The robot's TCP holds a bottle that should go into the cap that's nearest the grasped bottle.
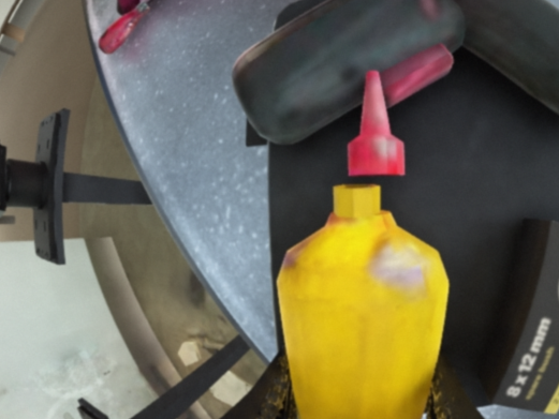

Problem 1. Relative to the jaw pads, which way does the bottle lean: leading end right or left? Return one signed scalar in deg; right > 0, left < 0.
+2
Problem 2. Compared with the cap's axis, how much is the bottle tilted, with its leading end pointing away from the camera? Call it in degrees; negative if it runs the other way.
-4
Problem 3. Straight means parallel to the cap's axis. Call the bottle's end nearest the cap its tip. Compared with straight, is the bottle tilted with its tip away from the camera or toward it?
It's tilted with its tip toward the camera.
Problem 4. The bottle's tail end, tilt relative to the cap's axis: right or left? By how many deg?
1° right
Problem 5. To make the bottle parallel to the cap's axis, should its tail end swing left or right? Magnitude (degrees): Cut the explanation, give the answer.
1° left
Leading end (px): (356, 186)
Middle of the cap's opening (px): (376, 174)
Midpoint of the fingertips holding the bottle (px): (362, 346)
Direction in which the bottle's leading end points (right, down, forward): [-0.03, -1.00, -0.08]
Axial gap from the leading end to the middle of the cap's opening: 4 mm
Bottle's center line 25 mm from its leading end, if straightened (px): (355, 260)
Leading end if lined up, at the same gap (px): (376, 185)
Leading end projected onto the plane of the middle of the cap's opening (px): (356, 174)
